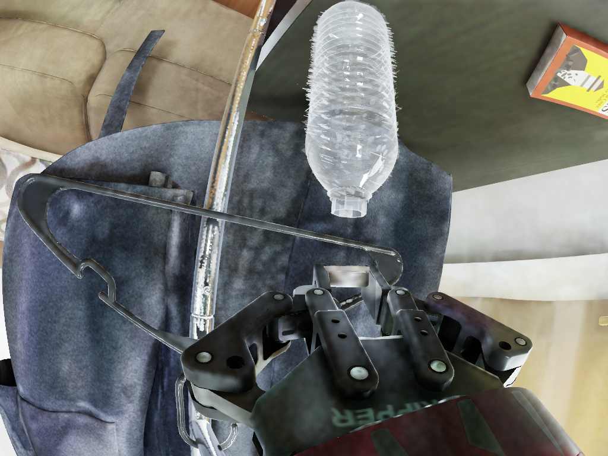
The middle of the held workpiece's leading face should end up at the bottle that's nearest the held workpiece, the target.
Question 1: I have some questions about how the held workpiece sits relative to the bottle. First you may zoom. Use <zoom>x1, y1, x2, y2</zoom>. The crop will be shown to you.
<zoom>280, 190, 400, 310</zoom>
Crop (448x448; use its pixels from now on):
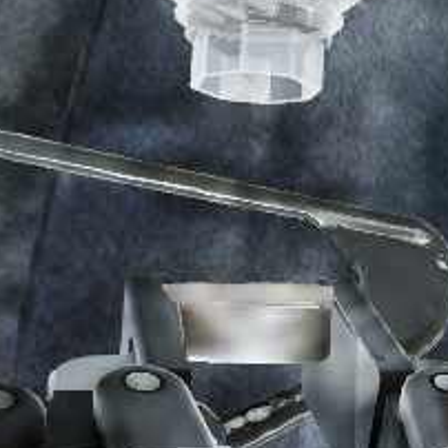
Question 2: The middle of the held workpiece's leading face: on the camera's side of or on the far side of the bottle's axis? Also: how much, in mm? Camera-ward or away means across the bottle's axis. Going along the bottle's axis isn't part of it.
camera's side, 4.4 mm
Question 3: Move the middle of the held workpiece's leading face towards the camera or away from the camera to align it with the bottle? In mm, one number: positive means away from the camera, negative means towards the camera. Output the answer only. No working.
4.4
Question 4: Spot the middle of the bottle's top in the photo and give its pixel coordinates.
(255, 87)
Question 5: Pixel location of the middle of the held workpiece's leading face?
(245, 287)
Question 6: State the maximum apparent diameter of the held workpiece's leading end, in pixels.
174 px
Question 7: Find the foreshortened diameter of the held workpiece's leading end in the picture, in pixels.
8 px
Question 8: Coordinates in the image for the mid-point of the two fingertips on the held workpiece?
(235, 330)
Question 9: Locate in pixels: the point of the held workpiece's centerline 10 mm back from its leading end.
(244, 348)
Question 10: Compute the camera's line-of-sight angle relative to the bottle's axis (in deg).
76°
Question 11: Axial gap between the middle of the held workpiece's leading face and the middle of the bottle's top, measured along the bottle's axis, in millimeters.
34.3 mm
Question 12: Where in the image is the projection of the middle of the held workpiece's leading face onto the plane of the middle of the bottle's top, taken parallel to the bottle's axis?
(259, 81)
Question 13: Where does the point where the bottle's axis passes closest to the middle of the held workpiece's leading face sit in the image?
(241, 288)
